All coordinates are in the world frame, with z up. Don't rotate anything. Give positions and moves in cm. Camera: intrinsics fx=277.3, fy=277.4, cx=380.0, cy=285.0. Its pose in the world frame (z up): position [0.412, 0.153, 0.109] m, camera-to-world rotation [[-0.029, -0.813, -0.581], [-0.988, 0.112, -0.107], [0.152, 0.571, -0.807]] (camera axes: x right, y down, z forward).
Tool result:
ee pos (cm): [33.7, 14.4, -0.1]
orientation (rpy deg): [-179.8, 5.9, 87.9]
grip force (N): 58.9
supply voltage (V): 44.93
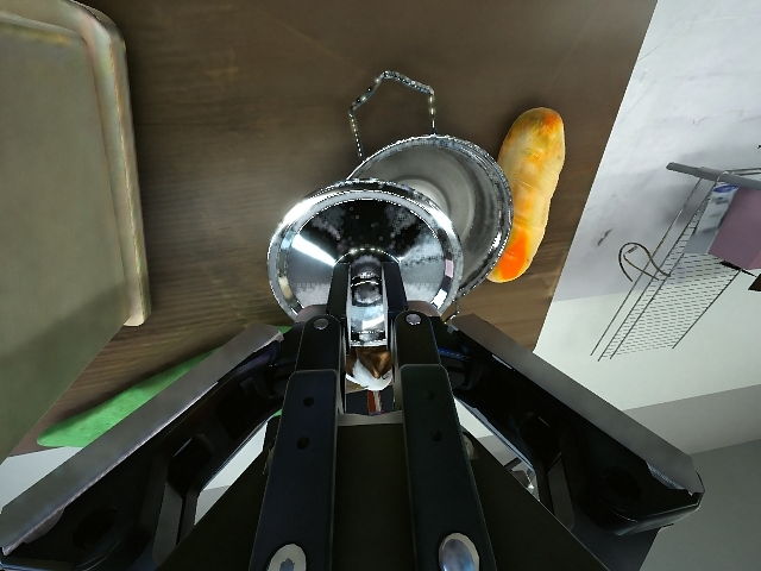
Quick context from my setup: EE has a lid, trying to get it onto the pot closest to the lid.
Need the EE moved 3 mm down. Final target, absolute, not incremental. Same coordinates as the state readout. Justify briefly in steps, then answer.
Now at [33.7, 14.4, -0.1]
Move by [0.0, 0.0, -0.3]
x: 33.7 + 0.0 = 33.7
y: 14.4 + 0.0 = 14.4
z: -0.1 - 0.3 = -0.4
Answer: [33.7, 14.4, -0.4]
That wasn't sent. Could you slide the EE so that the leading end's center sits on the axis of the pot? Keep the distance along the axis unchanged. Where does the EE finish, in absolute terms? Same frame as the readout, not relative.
[35.0, 11.4, -0.1]
